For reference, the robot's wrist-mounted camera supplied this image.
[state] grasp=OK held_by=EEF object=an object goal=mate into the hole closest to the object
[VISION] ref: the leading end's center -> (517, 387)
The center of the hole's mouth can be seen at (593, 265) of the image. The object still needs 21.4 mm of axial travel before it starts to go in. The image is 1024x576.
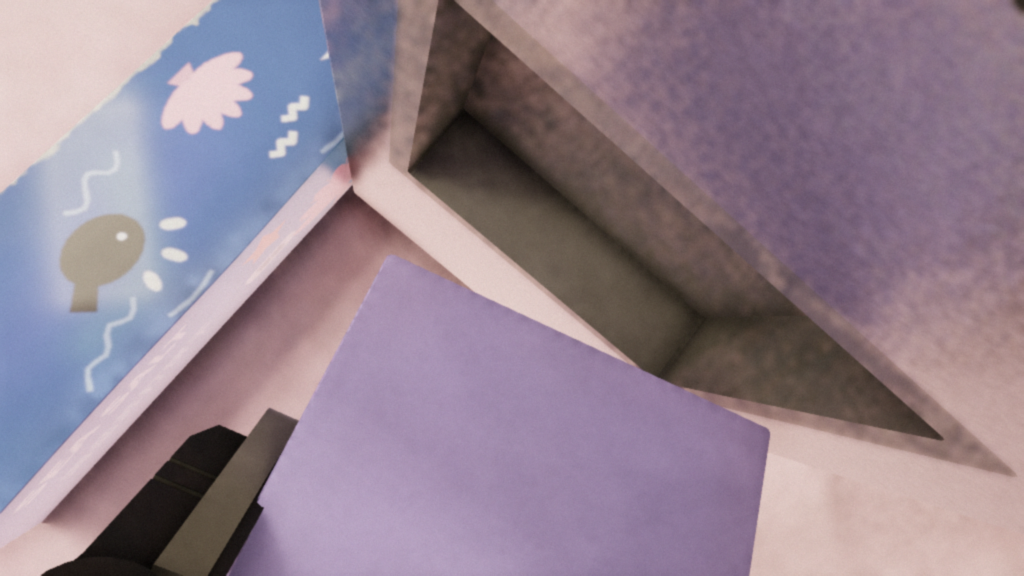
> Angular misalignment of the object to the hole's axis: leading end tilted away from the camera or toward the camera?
away

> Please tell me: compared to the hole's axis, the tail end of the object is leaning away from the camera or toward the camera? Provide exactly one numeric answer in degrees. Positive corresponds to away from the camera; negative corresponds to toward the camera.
-15

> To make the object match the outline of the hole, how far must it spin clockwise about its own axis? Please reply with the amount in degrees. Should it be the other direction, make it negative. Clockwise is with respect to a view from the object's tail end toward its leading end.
+1

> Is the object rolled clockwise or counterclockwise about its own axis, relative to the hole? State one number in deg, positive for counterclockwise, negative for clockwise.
+1

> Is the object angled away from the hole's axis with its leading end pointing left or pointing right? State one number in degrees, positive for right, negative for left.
-18

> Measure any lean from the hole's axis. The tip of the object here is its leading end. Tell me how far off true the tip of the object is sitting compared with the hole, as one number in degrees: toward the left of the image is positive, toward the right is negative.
18°

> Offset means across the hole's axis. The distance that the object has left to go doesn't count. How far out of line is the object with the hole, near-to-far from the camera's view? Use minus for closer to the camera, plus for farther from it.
+30.9 mm

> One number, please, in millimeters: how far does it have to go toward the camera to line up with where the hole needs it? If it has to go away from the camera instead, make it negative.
+30.9 mm

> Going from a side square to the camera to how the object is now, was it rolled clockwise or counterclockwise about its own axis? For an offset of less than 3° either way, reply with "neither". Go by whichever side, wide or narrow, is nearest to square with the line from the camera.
clockwise

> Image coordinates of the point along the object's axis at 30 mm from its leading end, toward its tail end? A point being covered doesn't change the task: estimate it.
(466, 536)

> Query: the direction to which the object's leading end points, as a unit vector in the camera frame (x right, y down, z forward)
[0.31, -0.84, 0.44]

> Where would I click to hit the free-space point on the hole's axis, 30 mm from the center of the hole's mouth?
(479, 413)

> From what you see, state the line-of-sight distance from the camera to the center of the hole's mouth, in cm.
10.3 cm

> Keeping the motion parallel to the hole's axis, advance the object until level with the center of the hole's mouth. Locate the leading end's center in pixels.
(579, 306)

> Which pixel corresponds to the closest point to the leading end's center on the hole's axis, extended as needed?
(513, 369)

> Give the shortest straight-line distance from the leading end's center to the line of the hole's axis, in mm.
31.0 mm
